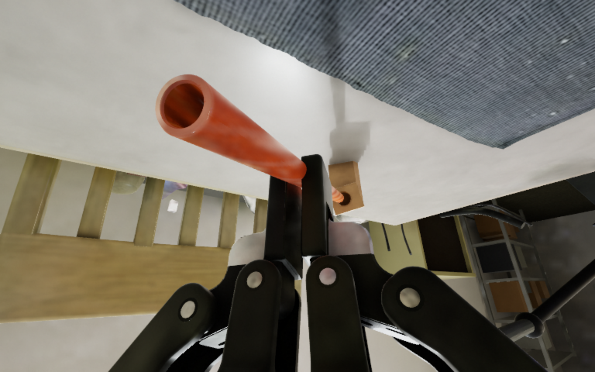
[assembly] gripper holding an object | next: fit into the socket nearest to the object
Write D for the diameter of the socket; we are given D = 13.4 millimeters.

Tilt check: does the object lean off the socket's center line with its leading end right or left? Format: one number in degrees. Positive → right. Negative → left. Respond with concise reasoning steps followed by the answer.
Leading end at (339, 197)
50 mm back along its center line: (333, 194)
If it were straight, that would be at (334, 194)
The difference has a component of 1.6 px left
At about 1.35 px/mm, that's 1.6 / 1.35 = 1.2 mm
Its tail end leans asin(1.2 / 50) = 1° that way, so its leading end points right
Answer: 1
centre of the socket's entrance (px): (343, 198)
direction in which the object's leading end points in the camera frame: [0.24, 0.10, 0.97]

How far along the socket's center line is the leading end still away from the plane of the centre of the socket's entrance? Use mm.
Can't tell exactly from nearly end-on: roughly 0 to 7 mm. A side view would help.
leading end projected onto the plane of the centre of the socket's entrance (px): (339, 198)
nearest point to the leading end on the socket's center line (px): (343, 198)
